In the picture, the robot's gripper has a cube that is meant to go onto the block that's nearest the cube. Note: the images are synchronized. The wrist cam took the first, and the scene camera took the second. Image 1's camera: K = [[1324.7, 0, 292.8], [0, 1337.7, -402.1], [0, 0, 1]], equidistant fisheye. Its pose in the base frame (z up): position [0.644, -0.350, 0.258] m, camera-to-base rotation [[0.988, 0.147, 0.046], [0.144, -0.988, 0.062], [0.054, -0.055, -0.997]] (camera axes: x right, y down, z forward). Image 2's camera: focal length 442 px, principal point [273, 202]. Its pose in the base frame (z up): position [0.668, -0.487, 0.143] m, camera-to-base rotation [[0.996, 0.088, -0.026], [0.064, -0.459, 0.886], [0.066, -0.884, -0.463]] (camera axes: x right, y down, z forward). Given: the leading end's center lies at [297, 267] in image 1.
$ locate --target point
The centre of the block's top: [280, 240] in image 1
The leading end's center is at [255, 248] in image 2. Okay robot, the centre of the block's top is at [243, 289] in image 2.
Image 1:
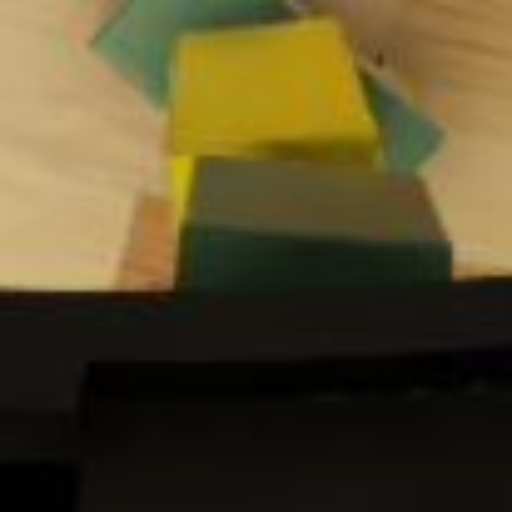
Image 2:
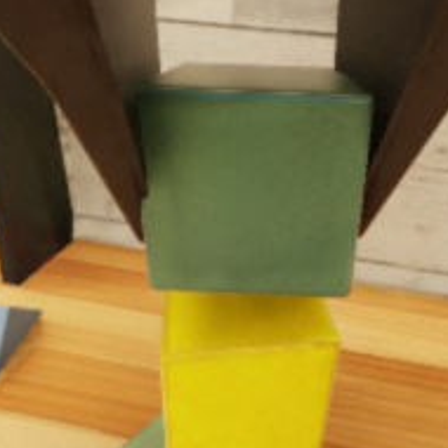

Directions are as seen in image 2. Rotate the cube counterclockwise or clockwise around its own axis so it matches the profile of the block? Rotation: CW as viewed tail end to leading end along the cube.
counterclockwise
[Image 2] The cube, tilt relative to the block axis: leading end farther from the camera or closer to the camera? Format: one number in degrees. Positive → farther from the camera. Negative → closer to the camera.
-5
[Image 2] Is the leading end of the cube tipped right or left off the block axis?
right
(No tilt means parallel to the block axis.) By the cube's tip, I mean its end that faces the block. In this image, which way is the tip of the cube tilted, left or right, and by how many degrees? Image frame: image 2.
Right, 2 degrees
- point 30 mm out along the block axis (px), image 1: [292, 346]
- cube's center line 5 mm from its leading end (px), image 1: [298, 281]
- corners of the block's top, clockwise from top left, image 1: [160, 153], [377, 130], [395, 319], [187, 342]
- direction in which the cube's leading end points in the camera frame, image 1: [-0.03, 0.14, 0.99]
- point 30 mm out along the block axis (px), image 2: [250, 130]
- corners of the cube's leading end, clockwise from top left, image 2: [187, 210], [331, 216], [351, 302], [146, 293]
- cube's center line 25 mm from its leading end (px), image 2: [258, 102]
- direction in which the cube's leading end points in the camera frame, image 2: [-0.03, 0.92, 0.39]
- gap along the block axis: 8.8 mm
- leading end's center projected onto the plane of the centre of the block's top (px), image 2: [252, 288]
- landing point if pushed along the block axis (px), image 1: [293, 240]
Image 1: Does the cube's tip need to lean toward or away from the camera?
It needs to lean toward the camera.
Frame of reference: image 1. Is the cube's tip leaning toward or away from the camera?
It's leaning away from the camera.
